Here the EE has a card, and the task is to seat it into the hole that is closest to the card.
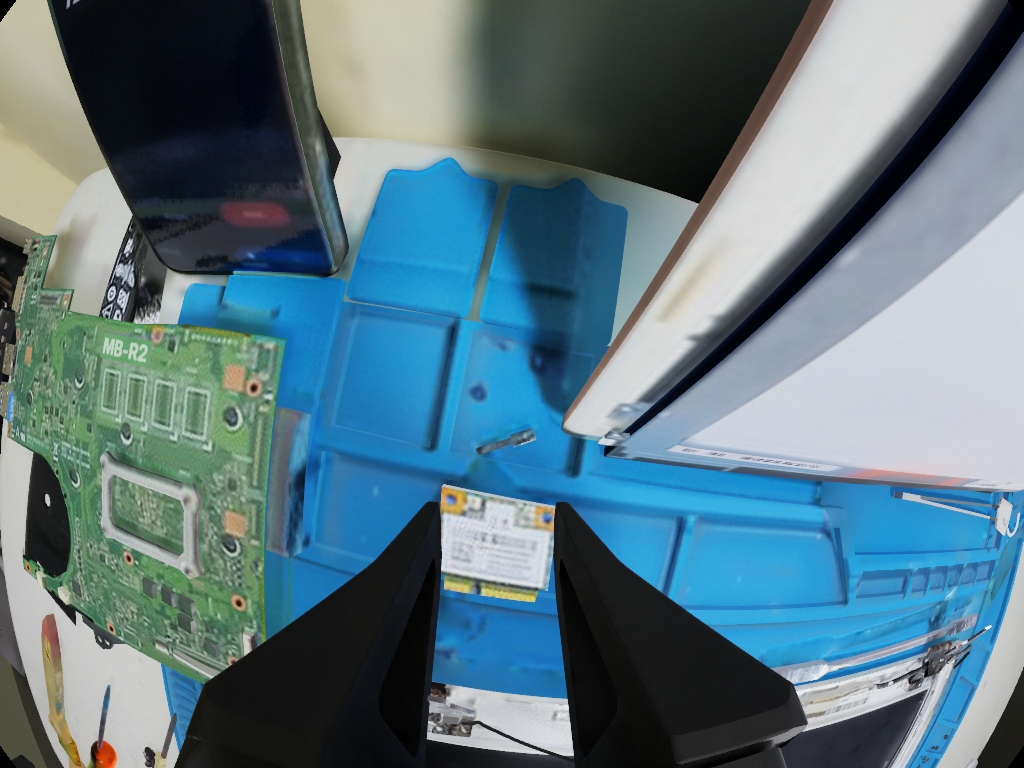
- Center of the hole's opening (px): (493, 540)
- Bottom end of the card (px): (495, 544)
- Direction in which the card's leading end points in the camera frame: [-0.02, 0.04, 1.00]
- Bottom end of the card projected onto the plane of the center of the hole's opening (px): (495, 539)

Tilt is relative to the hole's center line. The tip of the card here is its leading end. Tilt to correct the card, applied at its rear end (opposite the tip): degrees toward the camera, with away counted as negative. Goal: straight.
2.9°
